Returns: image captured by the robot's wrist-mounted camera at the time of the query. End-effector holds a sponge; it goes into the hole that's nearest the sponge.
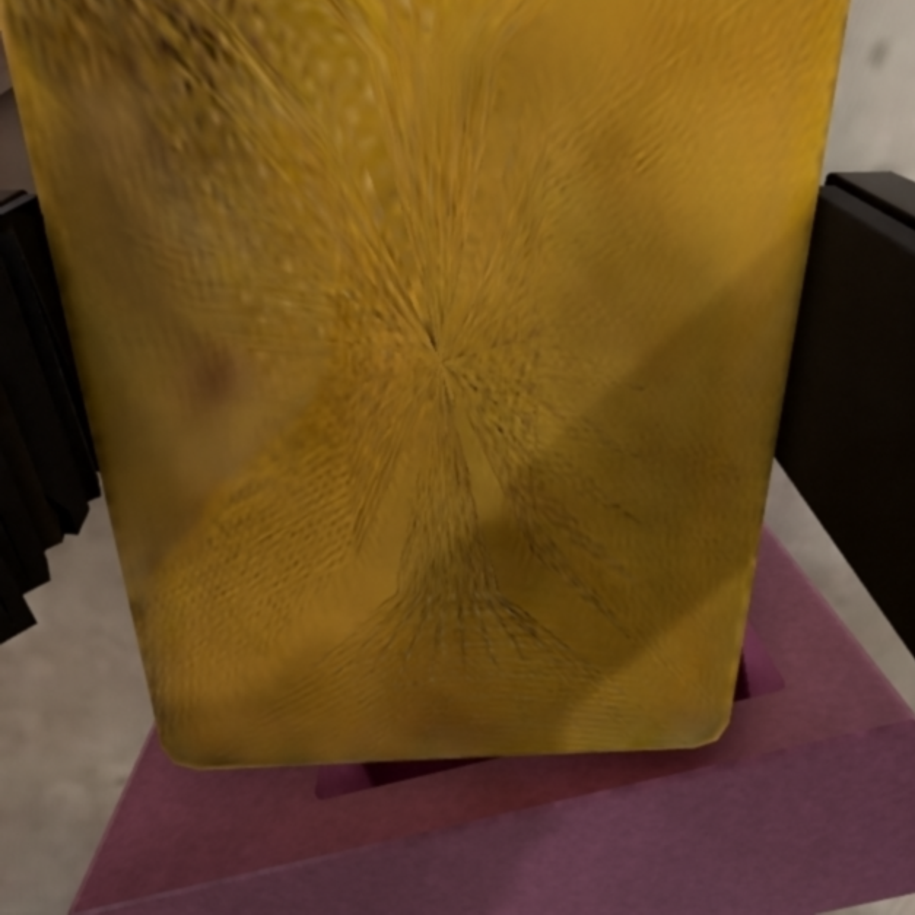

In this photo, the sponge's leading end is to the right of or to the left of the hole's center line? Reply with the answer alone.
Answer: Left

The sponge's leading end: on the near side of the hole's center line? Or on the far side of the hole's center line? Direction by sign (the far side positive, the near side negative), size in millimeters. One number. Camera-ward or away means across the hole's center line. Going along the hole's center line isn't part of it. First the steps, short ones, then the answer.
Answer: Leading end at (448, 702), hole at (535, 691)
Gap along the axis ≈ 13.8 mm
Pushed straight in, it lands at (474, 770)
Its miss has a component of 51.7 px to the near side
Scale that way ≈ 4.85 px/mm
Offset = 51.7 / 4.85 = 10.7 mm
Answer: -10.7

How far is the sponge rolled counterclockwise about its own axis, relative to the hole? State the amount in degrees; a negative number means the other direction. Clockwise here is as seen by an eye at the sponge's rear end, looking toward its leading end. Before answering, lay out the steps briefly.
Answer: Across its leading end, its midline runs from (195, 713) to (693, 692)
Matched to the hole, that would run from (196, 711) to (694, 694)
So it's rolled about 1° counterclockwise
Answer: 1

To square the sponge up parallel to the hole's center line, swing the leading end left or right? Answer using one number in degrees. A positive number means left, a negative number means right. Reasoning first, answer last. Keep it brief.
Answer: Leading end at (448, 702)
50 mm back along its center line: (439, 359)
If it were straight, that would be at (323, 380)
The difference has a component of 116.2 px right
At about 8.84 px/mm, that's 116.2 / 8.84 = 13.1 mm
Its rear end leans asin(13.1 / 50) = 15° that way, so its leading end points left
Answer: -15
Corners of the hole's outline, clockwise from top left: (331, 694), (732, 594), (789, 688), (312, 802)
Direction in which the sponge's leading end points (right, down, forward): [0.01, 0.92, 0.40]
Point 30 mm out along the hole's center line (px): (487, 540)
